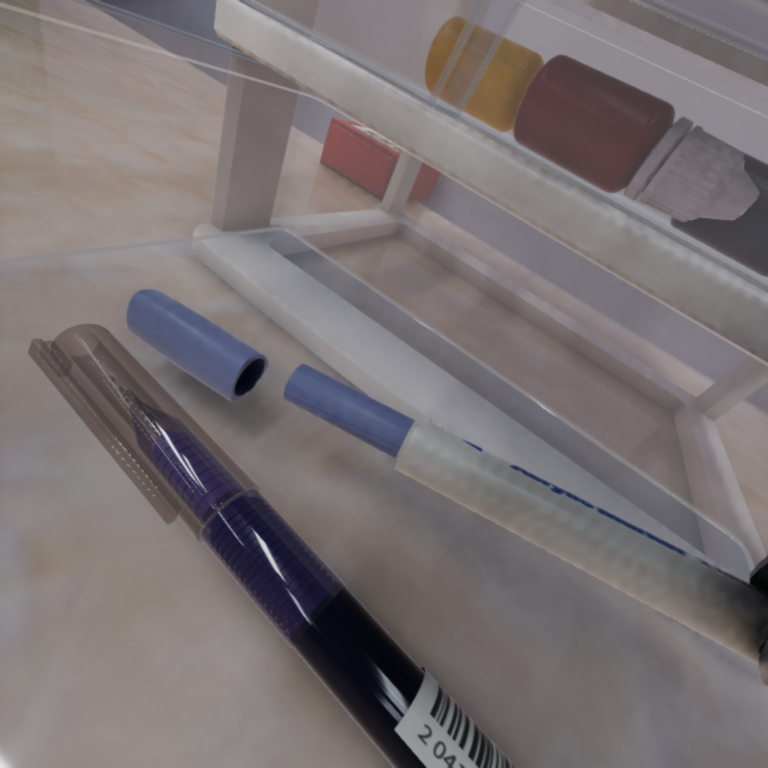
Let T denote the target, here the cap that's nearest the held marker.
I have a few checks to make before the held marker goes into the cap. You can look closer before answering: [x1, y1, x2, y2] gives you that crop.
[170, 280, 410, 520]
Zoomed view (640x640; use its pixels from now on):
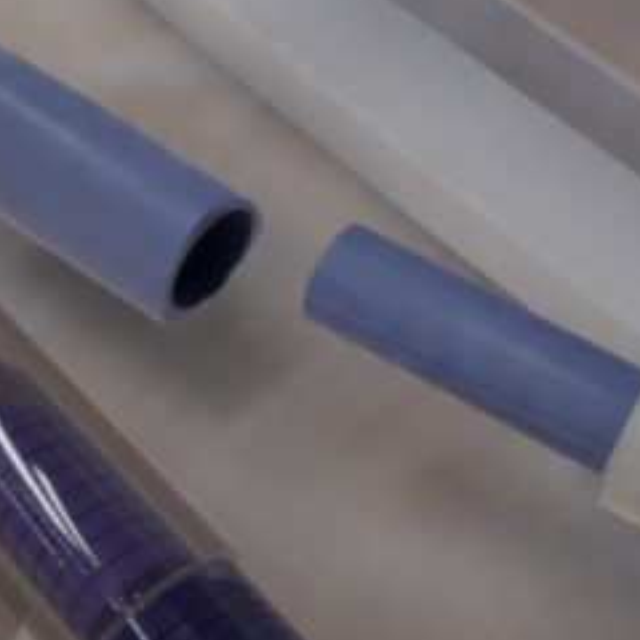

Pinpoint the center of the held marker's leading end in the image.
(334, 272)

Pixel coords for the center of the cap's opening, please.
(213, 258)

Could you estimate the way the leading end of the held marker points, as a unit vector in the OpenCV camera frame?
[-0.88, -0.44, 0.15]

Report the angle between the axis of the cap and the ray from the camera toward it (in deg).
68 degrees

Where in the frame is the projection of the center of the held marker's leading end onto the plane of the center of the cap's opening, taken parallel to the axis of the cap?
(239, 211)

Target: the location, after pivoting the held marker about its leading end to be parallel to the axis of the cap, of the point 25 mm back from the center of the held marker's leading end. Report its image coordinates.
(589, 436)

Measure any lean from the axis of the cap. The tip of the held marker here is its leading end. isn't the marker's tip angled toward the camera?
no

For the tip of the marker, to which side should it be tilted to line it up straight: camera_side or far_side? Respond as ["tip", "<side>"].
["tip", "camera_side"]

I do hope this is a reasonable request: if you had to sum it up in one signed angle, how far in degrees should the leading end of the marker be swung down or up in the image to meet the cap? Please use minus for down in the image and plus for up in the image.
+5°

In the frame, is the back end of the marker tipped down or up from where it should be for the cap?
up

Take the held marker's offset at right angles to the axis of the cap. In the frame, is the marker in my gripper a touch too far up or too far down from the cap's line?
up
